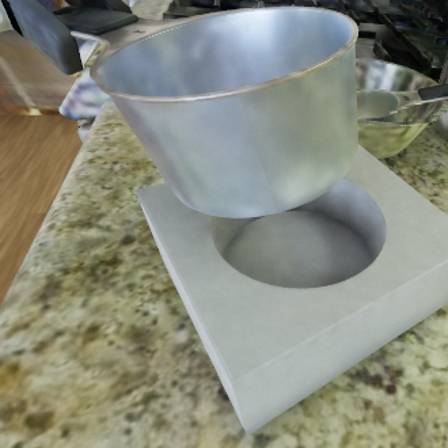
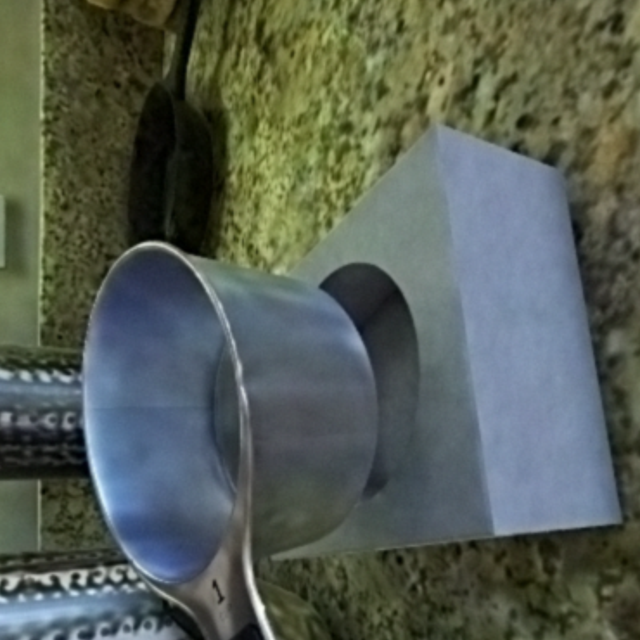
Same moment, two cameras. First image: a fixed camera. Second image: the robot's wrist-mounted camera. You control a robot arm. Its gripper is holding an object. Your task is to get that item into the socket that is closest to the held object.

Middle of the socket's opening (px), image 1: (301, 218)
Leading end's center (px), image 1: (267, 158)
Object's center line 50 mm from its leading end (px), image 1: (226, 28)
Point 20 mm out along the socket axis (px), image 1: (302, 185)
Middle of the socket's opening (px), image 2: (340, 388)
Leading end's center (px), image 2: (284, 416)
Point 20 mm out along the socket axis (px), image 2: (290, 384)
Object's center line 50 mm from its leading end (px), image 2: (131, 422)
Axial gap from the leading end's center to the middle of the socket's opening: 28.7 mm
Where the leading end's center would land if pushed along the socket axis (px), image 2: (360, 419)
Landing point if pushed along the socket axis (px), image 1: (270, 208)
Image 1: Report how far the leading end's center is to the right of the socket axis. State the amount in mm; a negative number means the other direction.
-15.3
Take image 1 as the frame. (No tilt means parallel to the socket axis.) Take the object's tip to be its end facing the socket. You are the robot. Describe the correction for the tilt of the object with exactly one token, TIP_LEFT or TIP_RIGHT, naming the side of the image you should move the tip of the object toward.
TIP_LEFT
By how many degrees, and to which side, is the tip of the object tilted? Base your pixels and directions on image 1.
12° to the right
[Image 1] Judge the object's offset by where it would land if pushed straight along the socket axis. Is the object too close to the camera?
No.
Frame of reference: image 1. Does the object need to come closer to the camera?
Yes.
